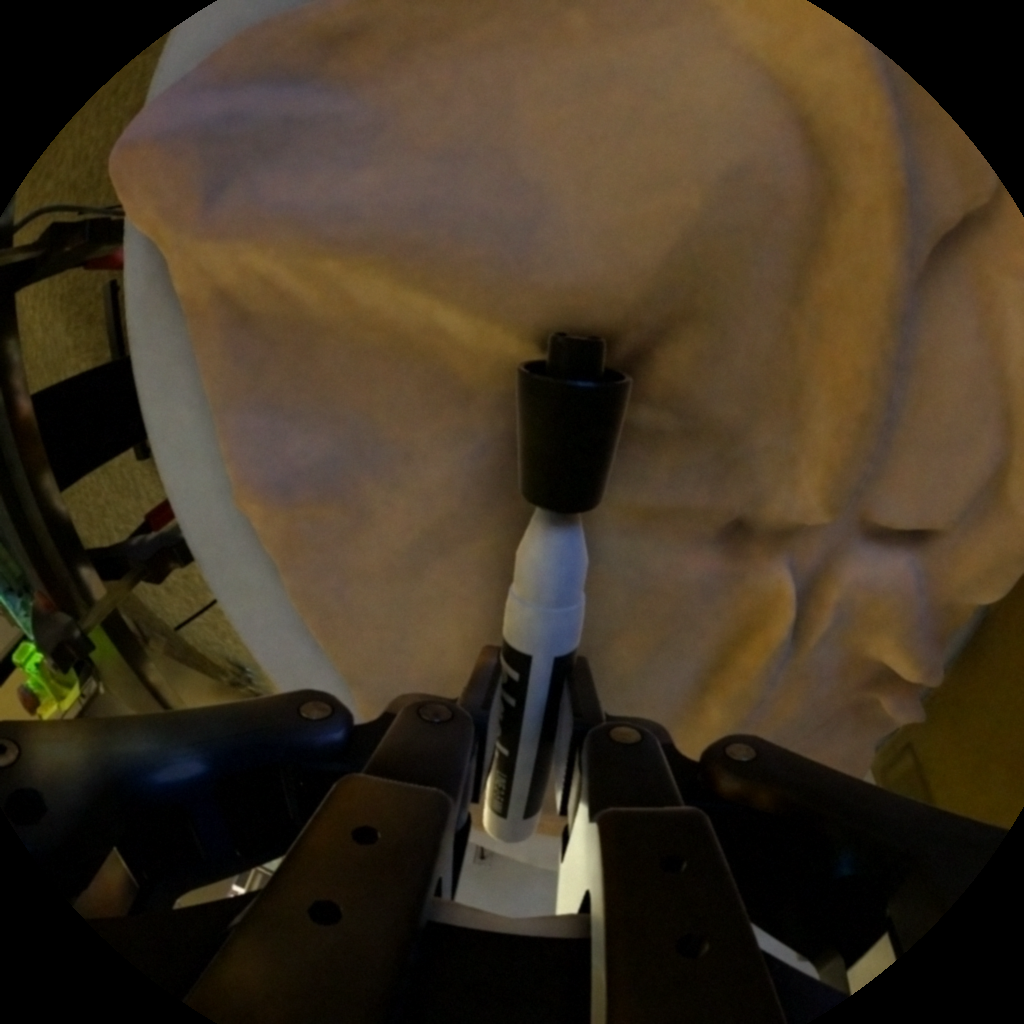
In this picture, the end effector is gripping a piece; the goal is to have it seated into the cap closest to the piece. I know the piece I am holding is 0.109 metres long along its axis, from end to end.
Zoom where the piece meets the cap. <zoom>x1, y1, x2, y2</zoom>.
<zoom>430, 420, 680, 670</zoom>
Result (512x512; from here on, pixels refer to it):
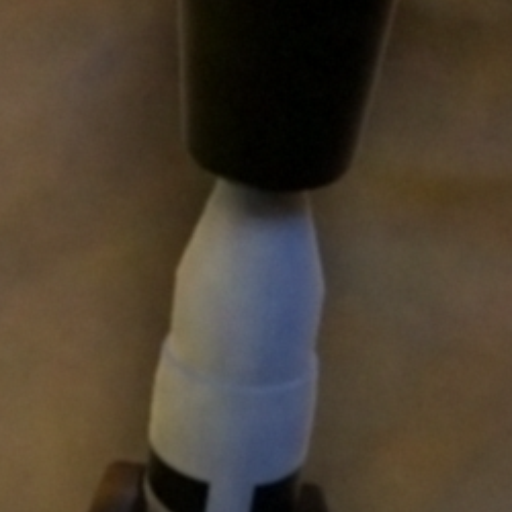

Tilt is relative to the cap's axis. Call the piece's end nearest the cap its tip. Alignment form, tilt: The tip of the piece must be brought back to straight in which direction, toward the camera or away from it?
The tip must be brought back 15° toward the camera.

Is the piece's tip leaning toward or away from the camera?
It's leaning away from the camera.
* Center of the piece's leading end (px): [263, 180]
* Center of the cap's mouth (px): [269, 148]
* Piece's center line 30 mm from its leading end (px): [226, 450]
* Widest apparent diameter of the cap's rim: 160 px
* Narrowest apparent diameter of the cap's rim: 75 px
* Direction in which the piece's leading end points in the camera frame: [0.09, -0.96, -0.28]
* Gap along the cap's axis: 3 mm
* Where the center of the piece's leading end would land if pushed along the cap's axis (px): [267, 147]
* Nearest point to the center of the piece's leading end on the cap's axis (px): [265, 180]
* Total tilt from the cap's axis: 15°
